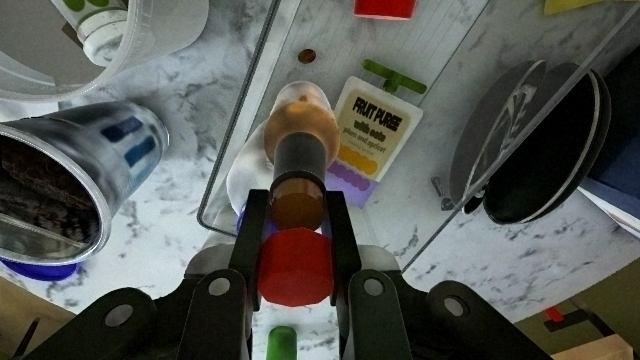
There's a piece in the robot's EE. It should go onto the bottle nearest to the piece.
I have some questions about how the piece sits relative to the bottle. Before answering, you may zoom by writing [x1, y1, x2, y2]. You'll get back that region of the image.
[210, 160, 380, 330]
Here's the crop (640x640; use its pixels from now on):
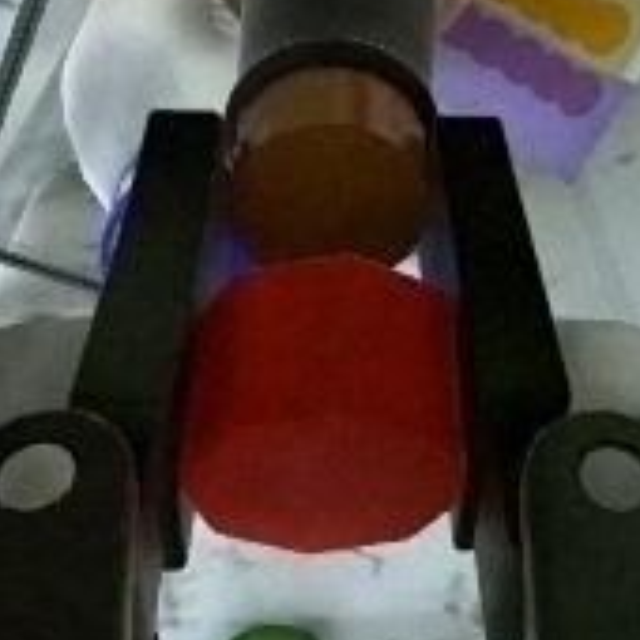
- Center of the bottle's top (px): (329, 209)
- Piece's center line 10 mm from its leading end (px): (327, 444)
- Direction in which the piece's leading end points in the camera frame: [-0.06, -0.64, 0.76]
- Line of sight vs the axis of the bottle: 37°
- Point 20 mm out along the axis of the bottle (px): (325, 359)
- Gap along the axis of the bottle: 0.0129 m
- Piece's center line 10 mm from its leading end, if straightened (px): (327, 430)
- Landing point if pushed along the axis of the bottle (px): (331, 247)
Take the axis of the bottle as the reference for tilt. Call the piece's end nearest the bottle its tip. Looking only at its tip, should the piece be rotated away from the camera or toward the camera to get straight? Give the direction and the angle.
Away from the camera, 11°
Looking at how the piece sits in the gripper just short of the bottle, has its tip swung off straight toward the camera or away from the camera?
Its tip has swung 11° toward the camera.
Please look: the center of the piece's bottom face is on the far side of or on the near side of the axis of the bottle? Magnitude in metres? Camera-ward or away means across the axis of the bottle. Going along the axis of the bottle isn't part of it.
Far side, 0.0048 m
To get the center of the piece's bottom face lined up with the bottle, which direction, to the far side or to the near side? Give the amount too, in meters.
Near side, 0.0048 m
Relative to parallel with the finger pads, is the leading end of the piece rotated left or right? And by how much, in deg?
0°
